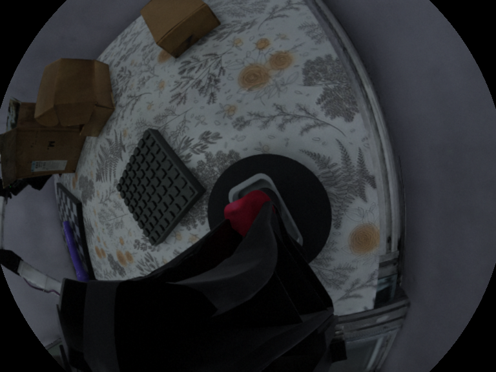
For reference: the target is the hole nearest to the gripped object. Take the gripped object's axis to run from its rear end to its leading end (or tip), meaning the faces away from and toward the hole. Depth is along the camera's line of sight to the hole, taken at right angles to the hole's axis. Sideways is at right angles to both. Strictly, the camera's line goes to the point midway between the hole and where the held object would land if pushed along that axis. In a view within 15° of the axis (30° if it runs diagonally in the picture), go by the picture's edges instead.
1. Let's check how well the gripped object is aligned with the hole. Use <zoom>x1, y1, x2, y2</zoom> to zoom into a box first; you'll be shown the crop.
<zoom>220, 130, 390, 300</zoom>
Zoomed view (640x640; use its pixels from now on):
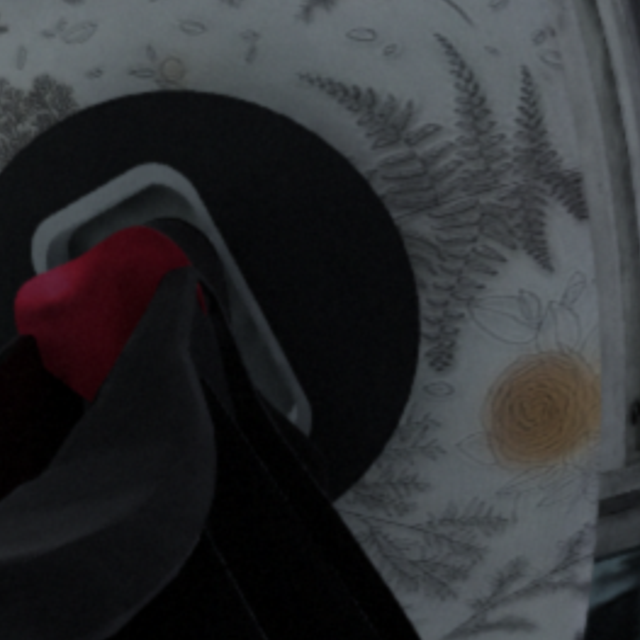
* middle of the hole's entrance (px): (170, 340)
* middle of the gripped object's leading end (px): (186, 399)
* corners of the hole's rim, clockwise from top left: (31, 247), (171, 168), (311, 431), (167, 490)
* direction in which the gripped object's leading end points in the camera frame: [0.26, -0.02, 0.97]
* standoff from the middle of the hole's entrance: 28 mm
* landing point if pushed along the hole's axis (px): (206, 359)
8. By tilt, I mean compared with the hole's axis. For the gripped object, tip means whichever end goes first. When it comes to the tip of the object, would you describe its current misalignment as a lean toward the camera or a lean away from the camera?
Away
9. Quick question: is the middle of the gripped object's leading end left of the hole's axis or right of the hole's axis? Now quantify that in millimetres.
right, 10 mm
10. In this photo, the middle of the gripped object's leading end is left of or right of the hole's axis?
right
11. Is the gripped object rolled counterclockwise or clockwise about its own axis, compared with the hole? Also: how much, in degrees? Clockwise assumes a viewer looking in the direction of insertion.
0 deg
